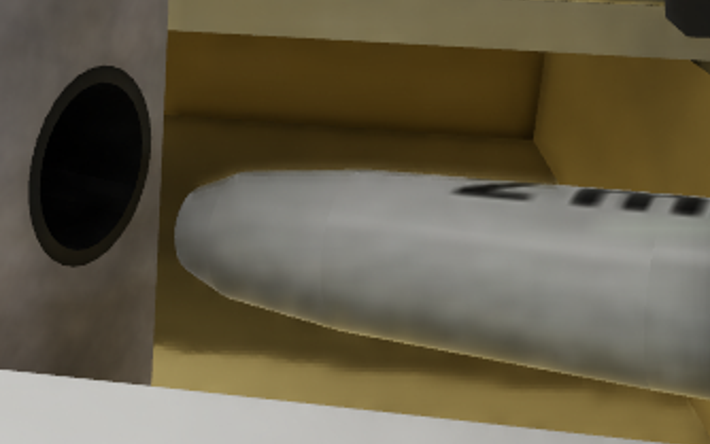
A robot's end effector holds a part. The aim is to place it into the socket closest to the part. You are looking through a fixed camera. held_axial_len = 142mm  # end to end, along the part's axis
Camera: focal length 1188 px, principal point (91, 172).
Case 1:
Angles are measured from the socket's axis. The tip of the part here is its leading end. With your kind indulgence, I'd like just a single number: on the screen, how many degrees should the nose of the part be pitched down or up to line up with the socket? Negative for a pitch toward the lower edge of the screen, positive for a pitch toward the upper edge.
+6°
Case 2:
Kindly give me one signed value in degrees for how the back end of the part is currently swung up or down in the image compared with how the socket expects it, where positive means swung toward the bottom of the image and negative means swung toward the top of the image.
-6°
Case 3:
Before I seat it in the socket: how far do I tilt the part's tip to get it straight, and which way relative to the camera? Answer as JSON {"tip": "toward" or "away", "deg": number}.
{"tip": "toward", "deg": 2}
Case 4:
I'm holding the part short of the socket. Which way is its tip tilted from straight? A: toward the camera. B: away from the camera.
B
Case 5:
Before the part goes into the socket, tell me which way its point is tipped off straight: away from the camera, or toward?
Away
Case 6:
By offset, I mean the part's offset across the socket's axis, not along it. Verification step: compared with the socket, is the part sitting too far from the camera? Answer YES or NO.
YES
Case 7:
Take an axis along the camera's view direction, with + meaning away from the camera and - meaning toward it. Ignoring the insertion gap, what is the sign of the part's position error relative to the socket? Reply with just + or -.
+
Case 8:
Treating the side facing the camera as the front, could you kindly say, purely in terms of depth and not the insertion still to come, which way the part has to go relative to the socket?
Toward the front
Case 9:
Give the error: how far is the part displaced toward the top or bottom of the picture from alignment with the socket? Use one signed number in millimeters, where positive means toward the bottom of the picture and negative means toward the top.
+4 mm
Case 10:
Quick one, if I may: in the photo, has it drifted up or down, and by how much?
Down, 4 mm
